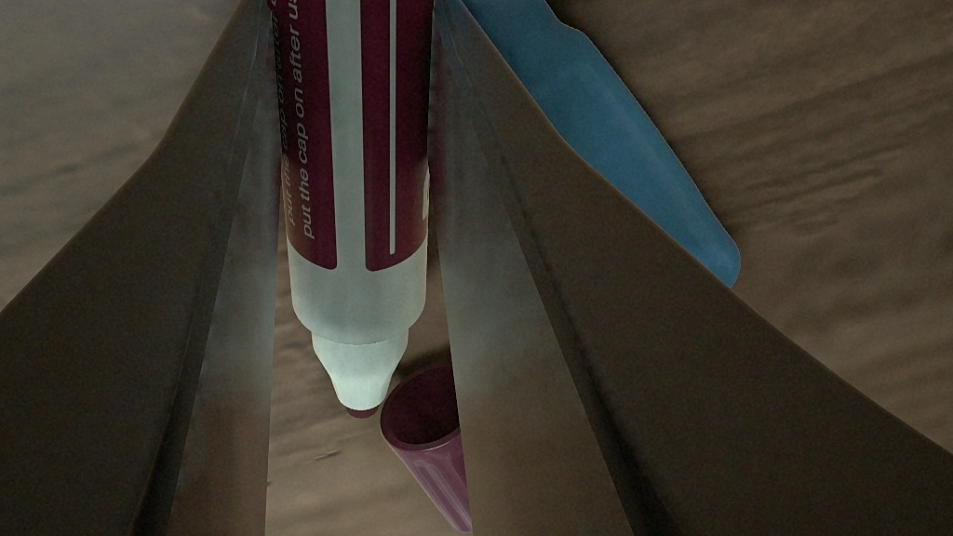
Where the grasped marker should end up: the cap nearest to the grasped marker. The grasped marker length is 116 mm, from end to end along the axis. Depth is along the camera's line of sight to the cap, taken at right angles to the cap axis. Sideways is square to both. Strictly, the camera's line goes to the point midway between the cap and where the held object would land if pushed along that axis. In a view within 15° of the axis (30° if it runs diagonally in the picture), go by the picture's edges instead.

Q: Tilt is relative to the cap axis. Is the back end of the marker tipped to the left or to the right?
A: right

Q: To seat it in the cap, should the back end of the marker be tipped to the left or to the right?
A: left

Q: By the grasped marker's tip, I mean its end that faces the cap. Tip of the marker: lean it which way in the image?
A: Right

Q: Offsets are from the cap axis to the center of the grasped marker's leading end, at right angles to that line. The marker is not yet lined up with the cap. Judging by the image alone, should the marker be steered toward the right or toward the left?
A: Toward the right

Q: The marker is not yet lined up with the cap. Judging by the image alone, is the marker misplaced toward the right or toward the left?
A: Toward the left

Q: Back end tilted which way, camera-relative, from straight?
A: Toward the camera.

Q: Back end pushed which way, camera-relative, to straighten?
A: Away from the camera.

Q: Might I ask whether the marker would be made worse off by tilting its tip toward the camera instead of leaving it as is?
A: No
